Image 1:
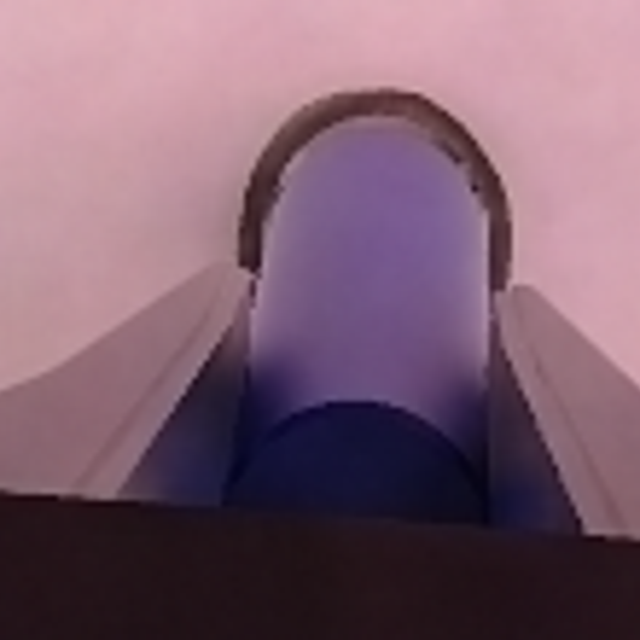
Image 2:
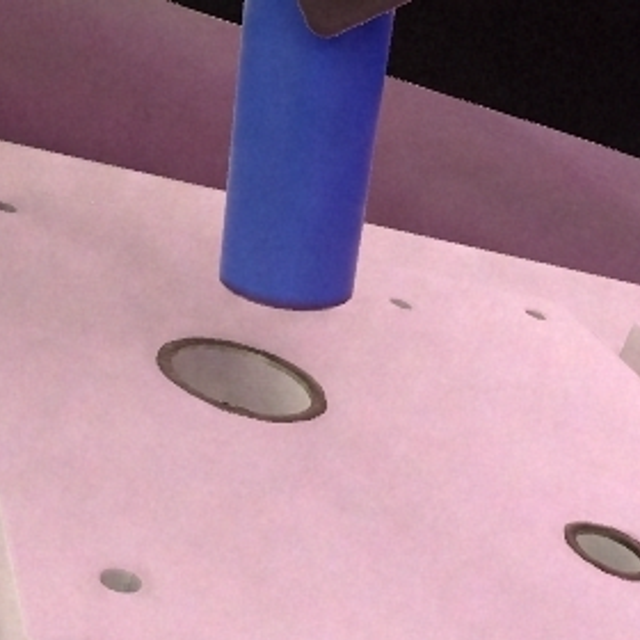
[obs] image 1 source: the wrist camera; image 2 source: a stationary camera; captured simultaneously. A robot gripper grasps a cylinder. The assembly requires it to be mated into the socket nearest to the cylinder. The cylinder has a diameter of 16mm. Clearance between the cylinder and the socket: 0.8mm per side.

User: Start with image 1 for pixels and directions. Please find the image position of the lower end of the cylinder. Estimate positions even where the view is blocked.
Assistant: [377, 243]

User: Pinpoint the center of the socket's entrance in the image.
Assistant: [376, 242]

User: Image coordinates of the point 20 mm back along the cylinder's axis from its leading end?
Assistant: [369, 352]

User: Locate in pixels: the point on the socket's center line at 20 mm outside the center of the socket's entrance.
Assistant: [375, 287]

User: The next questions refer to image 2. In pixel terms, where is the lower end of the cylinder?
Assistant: [285, 288]

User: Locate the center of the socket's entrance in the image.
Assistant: [243, 378]

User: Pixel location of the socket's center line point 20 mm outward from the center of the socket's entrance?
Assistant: [290, 225]

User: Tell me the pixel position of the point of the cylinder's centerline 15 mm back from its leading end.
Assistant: [301, 160]

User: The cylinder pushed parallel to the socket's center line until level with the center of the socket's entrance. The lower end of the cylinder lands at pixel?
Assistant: [256, 382]

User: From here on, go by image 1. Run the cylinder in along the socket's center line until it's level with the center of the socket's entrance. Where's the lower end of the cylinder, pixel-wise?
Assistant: [377, 218]

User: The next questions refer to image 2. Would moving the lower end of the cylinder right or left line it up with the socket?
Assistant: left

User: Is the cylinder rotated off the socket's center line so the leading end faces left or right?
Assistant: right

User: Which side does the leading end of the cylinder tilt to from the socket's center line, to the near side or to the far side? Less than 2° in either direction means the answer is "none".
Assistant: none
